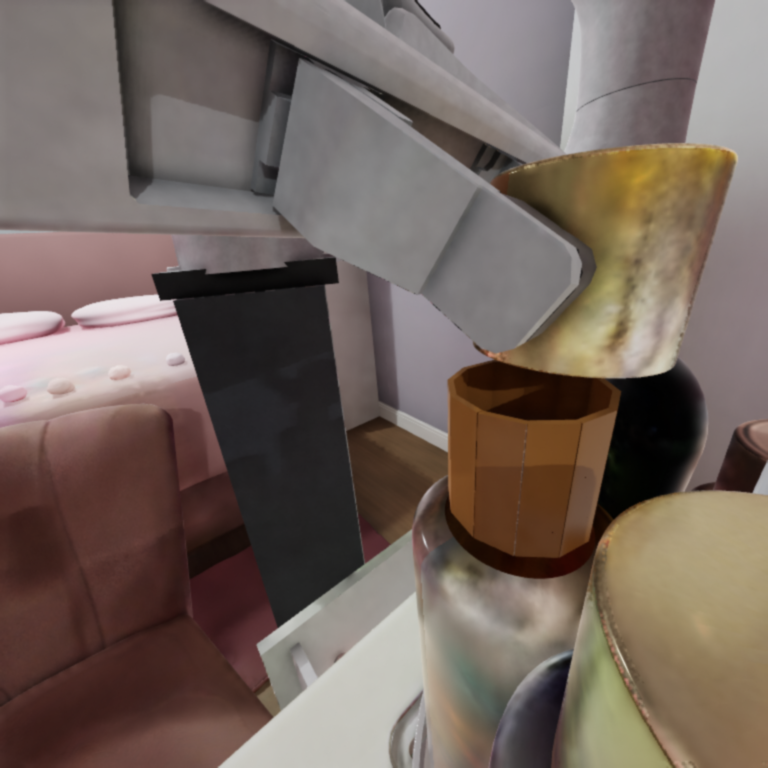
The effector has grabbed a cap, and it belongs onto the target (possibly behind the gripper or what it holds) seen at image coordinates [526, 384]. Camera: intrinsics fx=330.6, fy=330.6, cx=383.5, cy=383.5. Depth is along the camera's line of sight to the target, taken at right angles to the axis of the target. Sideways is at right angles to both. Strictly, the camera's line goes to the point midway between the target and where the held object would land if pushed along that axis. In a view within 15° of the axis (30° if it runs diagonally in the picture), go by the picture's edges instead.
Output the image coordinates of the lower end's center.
[562, 348]

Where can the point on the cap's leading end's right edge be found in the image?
[671, 358]

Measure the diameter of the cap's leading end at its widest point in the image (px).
203 px

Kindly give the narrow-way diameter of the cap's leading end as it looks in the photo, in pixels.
45 px

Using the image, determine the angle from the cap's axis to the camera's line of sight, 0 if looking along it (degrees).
76°

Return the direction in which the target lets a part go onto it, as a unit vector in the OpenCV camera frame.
[0.08, 0.92, 0.39]

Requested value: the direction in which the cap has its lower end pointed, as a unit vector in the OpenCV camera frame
[0.02, 0.93, 0.37]

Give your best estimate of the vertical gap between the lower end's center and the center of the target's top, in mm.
5.2 mm

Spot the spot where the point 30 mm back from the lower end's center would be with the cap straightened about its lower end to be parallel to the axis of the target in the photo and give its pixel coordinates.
[582, 200]

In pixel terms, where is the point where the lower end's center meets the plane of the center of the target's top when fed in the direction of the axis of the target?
[559, 369]

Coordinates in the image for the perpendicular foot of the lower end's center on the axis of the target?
[529, 361]

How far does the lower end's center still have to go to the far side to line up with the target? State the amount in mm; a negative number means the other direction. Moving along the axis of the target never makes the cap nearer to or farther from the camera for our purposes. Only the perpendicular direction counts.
-10.9

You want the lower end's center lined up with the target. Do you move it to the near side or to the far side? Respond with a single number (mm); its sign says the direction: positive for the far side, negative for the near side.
-10.9

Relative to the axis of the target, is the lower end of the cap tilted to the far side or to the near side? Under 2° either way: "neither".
near side

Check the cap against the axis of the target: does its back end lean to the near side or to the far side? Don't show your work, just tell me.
far side

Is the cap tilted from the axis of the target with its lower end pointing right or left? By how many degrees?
left, 3°

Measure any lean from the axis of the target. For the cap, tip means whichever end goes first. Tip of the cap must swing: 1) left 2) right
2

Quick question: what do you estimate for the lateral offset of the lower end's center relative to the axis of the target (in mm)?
12.5 mm
